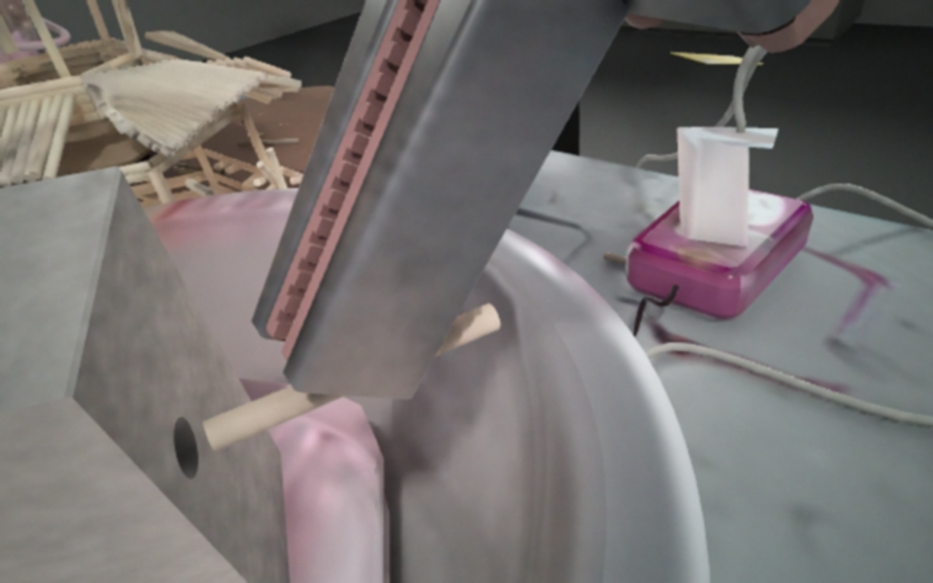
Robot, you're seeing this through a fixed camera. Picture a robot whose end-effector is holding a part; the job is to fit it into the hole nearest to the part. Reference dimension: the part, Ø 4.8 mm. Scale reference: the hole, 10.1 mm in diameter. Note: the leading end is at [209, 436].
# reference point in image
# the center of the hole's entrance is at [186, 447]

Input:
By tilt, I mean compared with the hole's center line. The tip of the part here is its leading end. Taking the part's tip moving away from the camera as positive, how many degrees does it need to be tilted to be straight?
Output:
11°

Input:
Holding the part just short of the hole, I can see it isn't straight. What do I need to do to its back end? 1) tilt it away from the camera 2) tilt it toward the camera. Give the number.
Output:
2

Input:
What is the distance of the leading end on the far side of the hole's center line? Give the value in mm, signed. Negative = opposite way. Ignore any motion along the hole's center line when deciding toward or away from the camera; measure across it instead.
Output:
-13

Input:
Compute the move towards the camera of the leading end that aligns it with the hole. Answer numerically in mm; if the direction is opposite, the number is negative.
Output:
-13

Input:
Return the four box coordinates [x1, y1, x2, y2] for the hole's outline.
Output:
[173, 417, 198, 479]

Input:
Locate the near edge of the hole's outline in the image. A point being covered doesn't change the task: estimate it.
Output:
[175, 450]

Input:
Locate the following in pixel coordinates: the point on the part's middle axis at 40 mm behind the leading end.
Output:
[452, 333]

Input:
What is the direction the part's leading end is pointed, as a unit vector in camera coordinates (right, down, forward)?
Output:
[-0.87, 0.35, -0.35]

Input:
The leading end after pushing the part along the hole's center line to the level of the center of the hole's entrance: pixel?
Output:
[155, 451]

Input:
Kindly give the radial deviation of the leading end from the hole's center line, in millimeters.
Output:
13 mm
